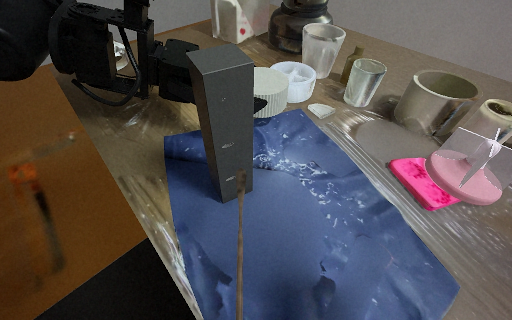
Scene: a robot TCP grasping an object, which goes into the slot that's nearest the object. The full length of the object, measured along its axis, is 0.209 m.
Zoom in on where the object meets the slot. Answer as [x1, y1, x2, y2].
[190, 110, 290, 210]
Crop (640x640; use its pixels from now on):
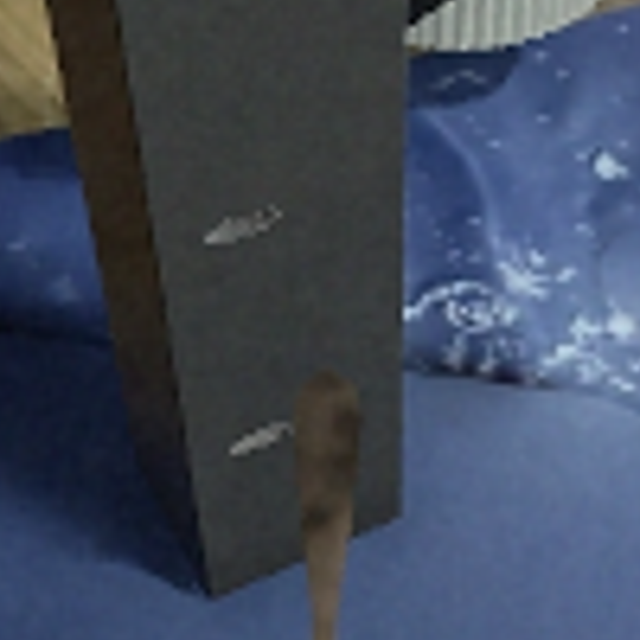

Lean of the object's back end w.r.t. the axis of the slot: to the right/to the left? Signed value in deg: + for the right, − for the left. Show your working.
Leading end at (328, 369)
30 mm back along its center line: (326, 543)
If it were straight, that would be at (428, 523)
The difference has a component of 96.0 px to the left
At about 7.66 px/mm, that's 96.0 / 7.66 = 12.5 mm
Its back end leans asin(12.5 / 30) = 25° that way, so its leading end points to the right
Final answer: -25

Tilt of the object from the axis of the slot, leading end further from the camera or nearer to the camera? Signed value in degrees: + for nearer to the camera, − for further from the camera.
-10

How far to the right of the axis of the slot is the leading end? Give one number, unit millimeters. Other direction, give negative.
-1.0

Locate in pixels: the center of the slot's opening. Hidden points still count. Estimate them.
(242, 226)

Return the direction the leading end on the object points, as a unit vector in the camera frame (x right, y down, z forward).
[-0.03, -0.73, 0.68]

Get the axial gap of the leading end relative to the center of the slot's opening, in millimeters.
30.2

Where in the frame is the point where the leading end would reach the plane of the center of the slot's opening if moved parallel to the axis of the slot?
(241, 237)

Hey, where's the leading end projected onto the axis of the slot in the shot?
(329, 358)
